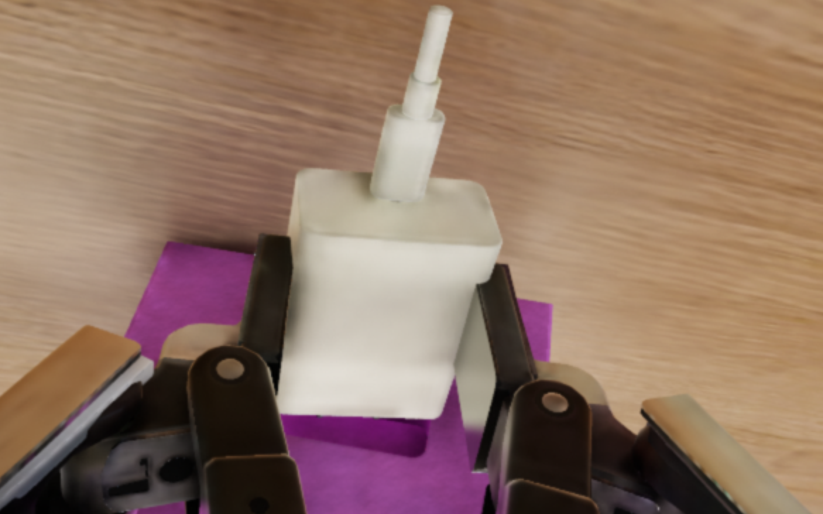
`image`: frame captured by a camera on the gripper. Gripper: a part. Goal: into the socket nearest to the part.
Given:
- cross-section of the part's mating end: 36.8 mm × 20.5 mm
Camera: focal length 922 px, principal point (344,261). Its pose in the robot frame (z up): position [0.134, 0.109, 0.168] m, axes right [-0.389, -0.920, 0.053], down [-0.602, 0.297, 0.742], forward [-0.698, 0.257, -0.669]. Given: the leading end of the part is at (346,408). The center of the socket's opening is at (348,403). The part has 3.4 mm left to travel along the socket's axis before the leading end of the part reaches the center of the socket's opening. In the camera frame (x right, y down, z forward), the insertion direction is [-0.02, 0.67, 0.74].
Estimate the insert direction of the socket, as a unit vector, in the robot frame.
[-0.91, 0.41, 0.00]
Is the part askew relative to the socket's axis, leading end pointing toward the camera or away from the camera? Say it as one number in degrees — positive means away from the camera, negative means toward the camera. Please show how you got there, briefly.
Leading end at (346,408)
50 mm back along its center line: (390,233)
If it were straight, that would be at (354,256)
The difference has a component of 28.2 px away from the camera
At about 3.96 px/mm, that's 28.2 / 3.96 = 7.1 mm
Its rear end leans asin(7.1 / 50) = 8° that way, so its leading end points toward the camera
Answer: -8
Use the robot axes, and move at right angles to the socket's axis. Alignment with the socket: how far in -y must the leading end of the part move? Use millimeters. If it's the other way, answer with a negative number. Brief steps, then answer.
Move right ≈ 0.3 mm, along [-0.41, -0.91, 0.10]
Move away from the camera ≈ 3.6 mm, along [-0.04, -0.09, -1.00]
y: 0.3 × -0.91 + 3.6 × -0.09 = -0.6 mm
Answer: 0.6
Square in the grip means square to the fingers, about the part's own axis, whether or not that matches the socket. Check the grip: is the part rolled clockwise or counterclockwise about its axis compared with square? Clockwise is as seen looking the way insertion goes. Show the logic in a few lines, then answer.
Across its leading end, its midline runs from (315,407) to (377,409)
Square in the fingers, that would run from (315,404) to (377,412)
So it's rolled about 7° counterclockwise
Answer: counterclockwise
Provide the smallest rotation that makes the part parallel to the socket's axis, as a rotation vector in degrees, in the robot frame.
[-3, -7, 8]
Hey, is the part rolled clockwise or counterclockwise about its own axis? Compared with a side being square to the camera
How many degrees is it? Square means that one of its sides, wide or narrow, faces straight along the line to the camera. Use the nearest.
counterclockwise, 16°
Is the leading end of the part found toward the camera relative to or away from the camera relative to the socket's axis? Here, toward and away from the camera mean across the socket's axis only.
toward
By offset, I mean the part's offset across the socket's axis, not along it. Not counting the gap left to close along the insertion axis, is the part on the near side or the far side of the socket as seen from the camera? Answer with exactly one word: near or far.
near
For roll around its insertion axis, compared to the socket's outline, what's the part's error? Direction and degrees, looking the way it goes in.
Counterclockwise 16°
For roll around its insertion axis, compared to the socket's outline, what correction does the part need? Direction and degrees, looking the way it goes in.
Clockwise 16°
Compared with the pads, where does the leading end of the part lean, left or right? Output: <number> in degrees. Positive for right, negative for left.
-1
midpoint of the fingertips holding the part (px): (375,283)
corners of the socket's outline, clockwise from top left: (278,351), (437,379), (424,460), (254,428)
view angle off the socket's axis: 33°
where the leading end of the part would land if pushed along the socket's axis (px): (346,417)
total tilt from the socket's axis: 11°
